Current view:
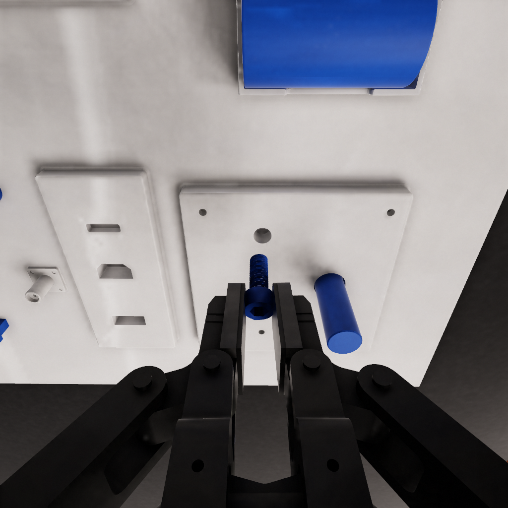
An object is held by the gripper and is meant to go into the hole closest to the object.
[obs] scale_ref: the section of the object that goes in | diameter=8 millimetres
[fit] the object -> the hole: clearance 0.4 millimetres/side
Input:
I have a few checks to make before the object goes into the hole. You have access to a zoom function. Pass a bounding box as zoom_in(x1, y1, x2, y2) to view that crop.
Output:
zoom_in(210, 210, 320, 320)
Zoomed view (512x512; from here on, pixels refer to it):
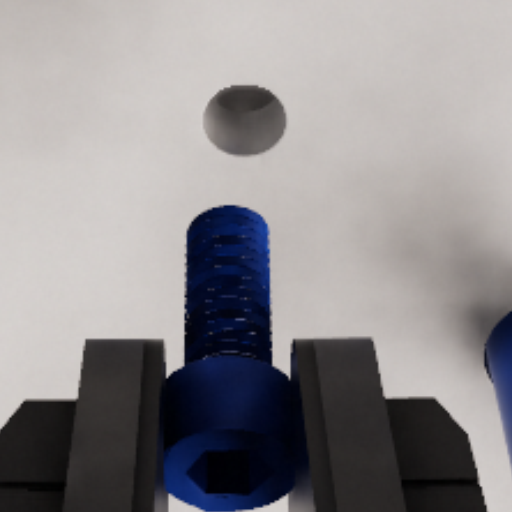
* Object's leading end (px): (227, 231)
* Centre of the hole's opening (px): (244, 121)
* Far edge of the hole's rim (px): (244, 156)
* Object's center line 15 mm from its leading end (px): (228, 351)
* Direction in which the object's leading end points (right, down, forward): [0.01, -0.72, 0.70]
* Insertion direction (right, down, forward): [0.01, -0.56, 0.83]
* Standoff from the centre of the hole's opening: 0.021 m
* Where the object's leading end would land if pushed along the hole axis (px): (227, 121)
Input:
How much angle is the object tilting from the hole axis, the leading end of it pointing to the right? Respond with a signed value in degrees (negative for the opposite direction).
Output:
0.1
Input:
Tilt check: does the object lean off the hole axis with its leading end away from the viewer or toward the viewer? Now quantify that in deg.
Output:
11.5° toward
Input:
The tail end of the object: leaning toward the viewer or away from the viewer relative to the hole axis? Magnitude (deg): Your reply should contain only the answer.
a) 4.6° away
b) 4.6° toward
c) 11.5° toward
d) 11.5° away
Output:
d
